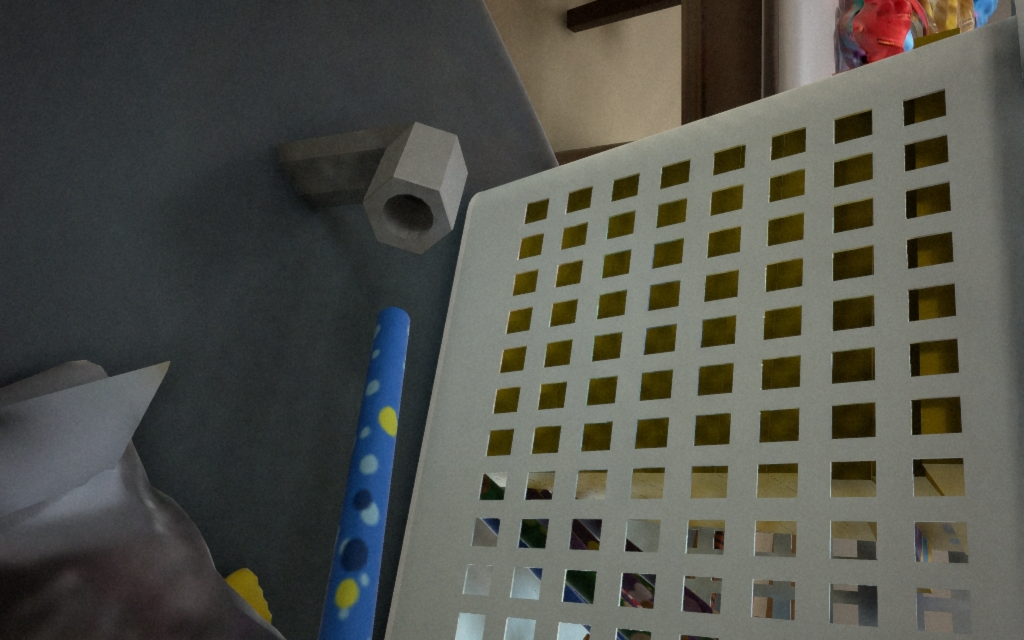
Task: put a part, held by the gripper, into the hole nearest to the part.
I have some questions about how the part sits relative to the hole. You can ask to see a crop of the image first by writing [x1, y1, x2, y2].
[190, 100, 560, 470]
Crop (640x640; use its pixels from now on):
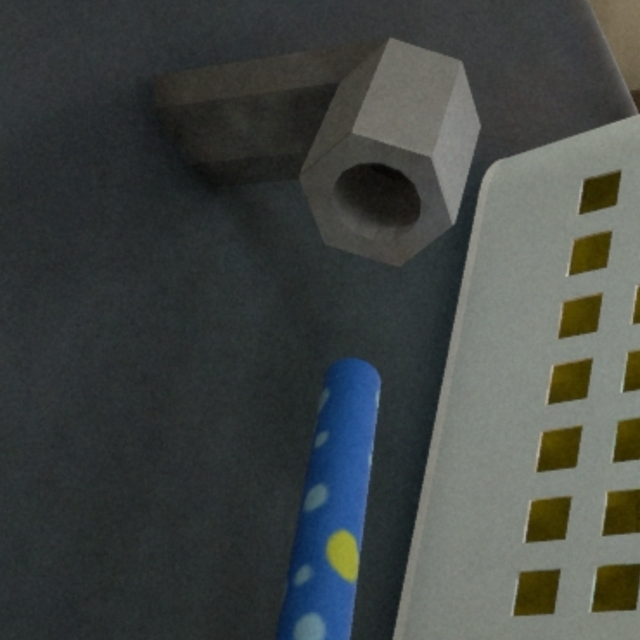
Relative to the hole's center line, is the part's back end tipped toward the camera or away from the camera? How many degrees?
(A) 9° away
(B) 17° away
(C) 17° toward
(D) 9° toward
D
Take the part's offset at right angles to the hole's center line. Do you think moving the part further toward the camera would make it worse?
No
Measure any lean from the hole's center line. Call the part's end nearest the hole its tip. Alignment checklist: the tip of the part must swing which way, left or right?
right
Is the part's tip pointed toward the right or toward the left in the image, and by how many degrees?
Toward the left, 5°
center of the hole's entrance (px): (376, 202)
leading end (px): (352, 381)
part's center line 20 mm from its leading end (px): (337, 480)
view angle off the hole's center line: 34°
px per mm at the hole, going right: 8.5
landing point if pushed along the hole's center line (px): (372, 318)
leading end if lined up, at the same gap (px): (355, 262)
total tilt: 10°
